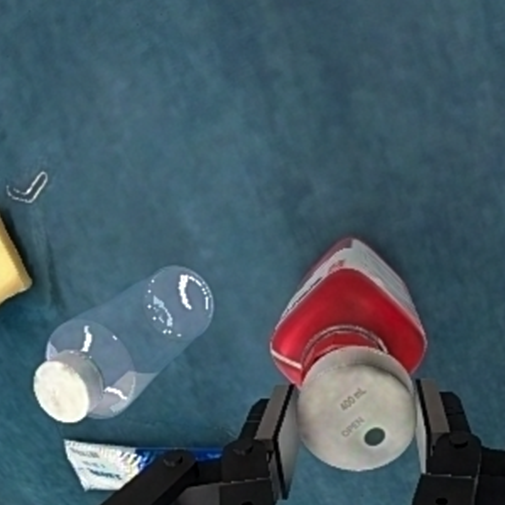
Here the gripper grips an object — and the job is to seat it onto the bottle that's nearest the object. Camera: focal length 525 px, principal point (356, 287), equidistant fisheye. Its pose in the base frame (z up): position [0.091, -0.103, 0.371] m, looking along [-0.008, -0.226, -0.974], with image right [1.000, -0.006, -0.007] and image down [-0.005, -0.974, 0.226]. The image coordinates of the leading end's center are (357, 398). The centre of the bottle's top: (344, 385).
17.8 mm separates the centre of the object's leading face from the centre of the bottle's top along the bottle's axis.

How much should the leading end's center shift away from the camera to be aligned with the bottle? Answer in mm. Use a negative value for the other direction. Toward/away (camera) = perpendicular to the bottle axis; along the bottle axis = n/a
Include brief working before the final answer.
Leading end at (357, 398), bottle at (344, 385)
Gap along the axis ≈ 17.8 mm
Pushed straight on, it lands at (357, 379)
Its miss has a component of 6.8 px toward the camera
Scale that way ≈ 2.34 px/mm
Offset = 6.8 / 2.34 = 2.9 mm
=> 2.9
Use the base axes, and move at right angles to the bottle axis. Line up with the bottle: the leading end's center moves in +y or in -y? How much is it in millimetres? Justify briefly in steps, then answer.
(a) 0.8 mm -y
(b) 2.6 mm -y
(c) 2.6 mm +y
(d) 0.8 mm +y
Move right ≈ -5.1 mm, along [1.00, -0.05, 0.00]
Move away from the camera ≈ 2.9 mm, along [-0.05, -1.00, 0.00]
y: -5.1 × -0.05 + 2.9 × -1.0 = -2.6 mm
=> b
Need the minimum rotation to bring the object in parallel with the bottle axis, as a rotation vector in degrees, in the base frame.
[0, 1, 0]
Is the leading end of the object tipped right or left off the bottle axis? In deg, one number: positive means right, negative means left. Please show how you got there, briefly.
Leading end at (357, 398)
10 mm back along its center line: (356, 411)
If it were straight, that would be at (357, 411)
The difference has a component of 0.6 px left
At about 2.95 px/mm, that's 0.6 / 2.95 = 0.2 mm
Its back end leans asin(0.2 / 10) = 1° that way, so its leading end points right
=> 1
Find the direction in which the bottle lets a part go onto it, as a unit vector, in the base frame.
[0.00, 0.00, -1.00]
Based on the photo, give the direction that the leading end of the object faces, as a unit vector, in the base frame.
[0.02, 0.00, -1.00]
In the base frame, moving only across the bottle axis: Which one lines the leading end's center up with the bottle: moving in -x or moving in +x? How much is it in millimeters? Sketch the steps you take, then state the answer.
Move right ≈ -5.1 mm, along [1.00, -0.05, 0.00]
Move away from the camera ≈ 2.9 mm, along [-0.05, -1.00, 0.00]
x: -5.1 × 1.0 + 2.9 × -0.05 = -5.2 mm
=> -x, 5.2 mm
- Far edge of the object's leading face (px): (355, 446)
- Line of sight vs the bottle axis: 24°
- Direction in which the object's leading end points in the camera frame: [0.03, -0.23, 0.97]
